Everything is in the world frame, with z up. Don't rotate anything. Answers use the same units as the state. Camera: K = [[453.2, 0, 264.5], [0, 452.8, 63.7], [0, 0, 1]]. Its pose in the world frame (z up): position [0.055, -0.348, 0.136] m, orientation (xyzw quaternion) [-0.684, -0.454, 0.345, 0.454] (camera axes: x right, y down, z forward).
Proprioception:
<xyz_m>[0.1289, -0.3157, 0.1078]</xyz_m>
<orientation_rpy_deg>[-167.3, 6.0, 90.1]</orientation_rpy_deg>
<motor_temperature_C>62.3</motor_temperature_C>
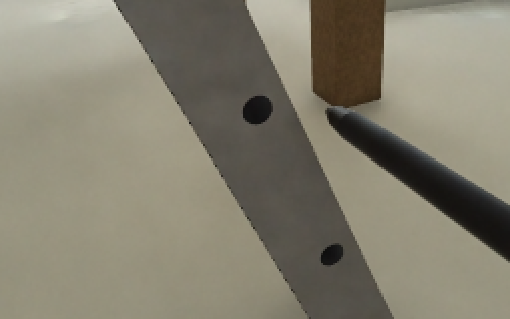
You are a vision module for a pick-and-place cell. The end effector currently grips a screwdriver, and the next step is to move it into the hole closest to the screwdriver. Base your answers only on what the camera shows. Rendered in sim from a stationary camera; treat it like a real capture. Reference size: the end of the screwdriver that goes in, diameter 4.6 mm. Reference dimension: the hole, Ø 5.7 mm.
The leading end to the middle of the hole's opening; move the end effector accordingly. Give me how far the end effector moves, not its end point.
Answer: [-0.0084, -0.0097, -0.0014]
